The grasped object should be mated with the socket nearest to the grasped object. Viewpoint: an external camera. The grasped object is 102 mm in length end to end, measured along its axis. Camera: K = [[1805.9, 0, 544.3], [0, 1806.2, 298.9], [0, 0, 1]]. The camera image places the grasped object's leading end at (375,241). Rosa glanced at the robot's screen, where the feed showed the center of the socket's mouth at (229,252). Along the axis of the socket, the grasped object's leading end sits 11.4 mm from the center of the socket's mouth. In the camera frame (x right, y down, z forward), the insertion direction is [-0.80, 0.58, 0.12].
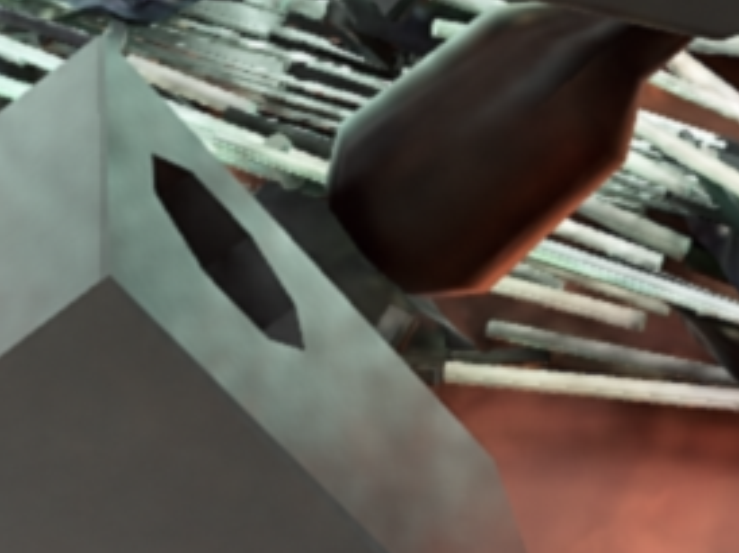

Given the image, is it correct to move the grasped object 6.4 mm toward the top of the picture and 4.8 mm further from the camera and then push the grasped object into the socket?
Not yet. Swing the grasped object's tail end 4 degrees toward the bottom of the picture and 4 degrees further from the camera, pivoting on its leading end. Then make that move, and slide it straight in.
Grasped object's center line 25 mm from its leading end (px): (612,38)
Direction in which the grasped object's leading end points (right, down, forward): [-0.76, 0.62, 0.20]
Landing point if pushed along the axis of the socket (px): (265,322)
